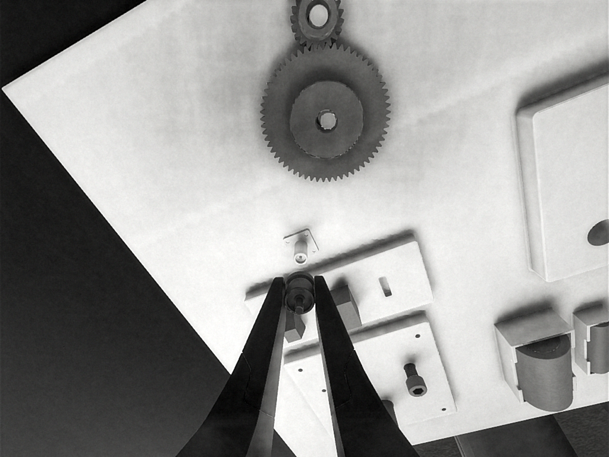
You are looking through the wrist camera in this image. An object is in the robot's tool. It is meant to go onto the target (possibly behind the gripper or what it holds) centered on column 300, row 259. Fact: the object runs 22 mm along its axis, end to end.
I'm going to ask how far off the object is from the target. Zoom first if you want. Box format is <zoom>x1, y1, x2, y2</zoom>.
<zoom>240, 210, 380, 350</zoom>
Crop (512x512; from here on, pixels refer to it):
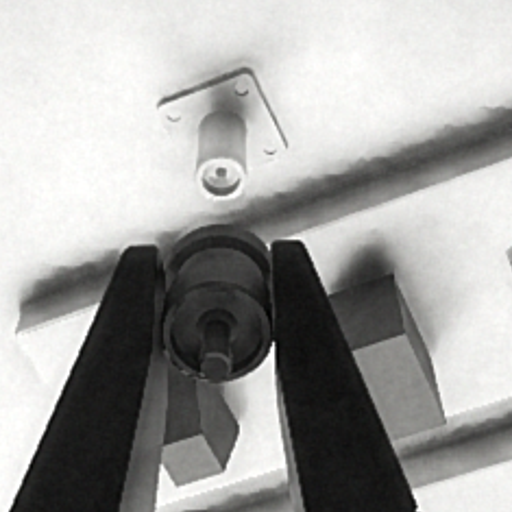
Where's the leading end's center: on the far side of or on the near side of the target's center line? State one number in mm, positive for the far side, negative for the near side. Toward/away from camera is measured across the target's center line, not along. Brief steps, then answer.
Leading end at [221, 273], target at [221, 179]
Gap along the axis ≈ 29.2 mm
Pushed straight on, it lands at [224, 158]
Its miss has a component of 21.6 px to the near side
Scale that way ≈ 5.48 px/mm
Offset = 21.6 / 5.48 = 3.9 mm
Answer: -3.9
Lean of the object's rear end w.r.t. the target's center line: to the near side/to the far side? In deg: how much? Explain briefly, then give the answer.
If it were straight, the object would be seen about 37° from end-on
It's seen about 28° from end-on
Its rear end leans 37 - 28 = 9° to the near side, so its leading end points to the far side
Answer: near side, 9 degrees
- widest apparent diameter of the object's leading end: 112 px
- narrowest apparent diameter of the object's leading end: 101 px
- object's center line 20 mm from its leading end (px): [215, 357]
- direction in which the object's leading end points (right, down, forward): [0.02, -0.29, 0.96]
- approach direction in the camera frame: [0.01, -0.44, 0.90]
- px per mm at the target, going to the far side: 5.4
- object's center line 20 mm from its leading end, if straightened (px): [218, 381]
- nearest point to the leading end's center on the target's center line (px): [217, 297]
